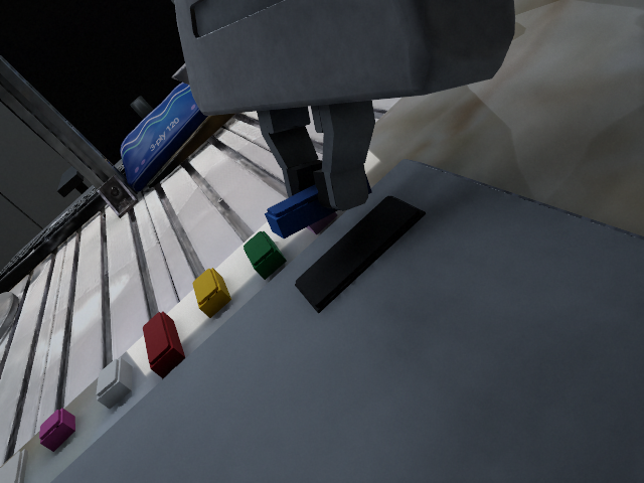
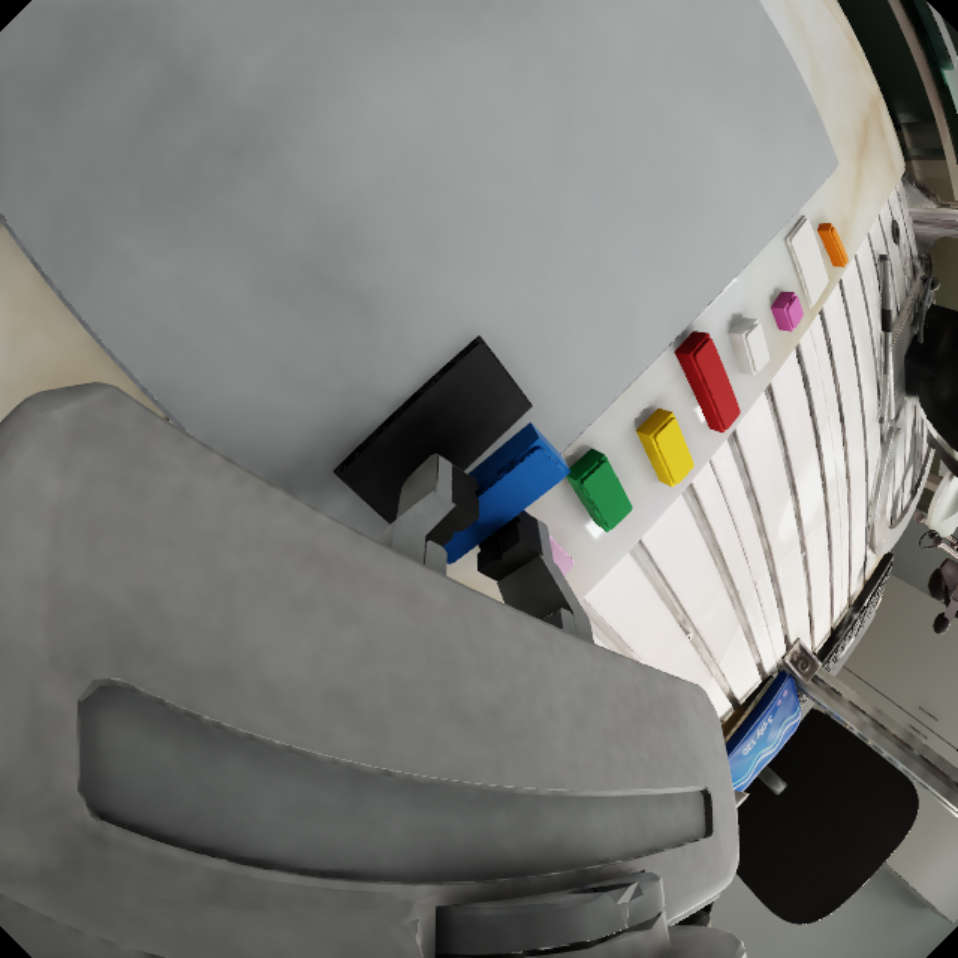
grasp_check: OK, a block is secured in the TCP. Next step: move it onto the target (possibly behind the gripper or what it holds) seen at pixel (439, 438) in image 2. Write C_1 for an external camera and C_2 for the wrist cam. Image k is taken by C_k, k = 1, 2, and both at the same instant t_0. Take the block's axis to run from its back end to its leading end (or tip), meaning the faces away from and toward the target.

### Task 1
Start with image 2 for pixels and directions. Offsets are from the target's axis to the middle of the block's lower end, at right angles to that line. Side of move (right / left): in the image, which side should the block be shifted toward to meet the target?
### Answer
Left
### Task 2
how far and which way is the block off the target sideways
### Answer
9.3 mm right
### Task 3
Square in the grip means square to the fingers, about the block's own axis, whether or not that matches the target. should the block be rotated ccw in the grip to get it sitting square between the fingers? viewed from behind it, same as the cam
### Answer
yes
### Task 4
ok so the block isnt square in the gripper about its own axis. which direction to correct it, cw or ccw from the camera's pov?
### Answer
ccw
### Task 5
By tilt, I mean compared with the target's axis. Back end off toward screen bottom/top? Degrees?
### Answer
Toward screen bottom, 13°
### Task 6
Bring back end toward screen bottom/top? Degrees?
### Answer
Toward screen top, 13°
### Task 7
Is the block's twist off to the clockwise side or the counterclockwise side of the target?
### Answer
counterclockwise
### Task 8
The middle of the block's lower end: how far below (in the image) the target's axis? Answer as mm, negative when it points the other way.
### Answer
12.7
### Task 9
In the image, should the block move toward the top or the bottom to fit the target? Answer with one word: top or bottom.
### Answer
top
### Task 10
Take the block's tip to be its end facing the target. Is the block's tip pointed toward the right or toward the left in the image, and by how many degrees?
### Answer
Toward the right, 12°
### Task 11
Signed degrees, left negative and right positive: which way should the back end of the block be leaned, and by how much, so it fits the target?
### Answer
+12°
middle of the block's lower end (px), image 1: [322, 212]
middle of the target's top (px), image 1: [354, 247]
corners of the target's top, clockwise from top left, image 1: [293, 281], [388, 194], [420, 209], [315, 306]
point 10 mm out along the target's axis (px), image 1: [341, 232]
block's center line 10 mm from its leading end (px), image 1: [314, 193]
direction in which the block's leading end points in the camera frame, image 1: [0.34, 0.86, 0.38]
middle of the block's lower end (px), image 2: [485, 488]
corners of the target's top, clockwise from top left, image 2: [337, 473], [482, 339], [532, 407], [401, 531]
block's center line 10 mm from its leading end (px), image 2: [491, 507]
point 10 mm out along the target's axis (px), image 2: [449, 446]
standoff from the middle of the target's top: 16.6 mm
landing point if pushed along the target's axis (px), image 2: [467, 471]
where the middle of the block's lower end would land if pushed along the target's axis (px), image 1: [342, 236]
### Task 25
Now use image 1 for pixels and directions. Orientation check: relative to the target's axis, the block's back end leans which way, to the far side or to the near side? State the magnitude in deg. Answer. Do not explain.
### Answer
5° to the far side
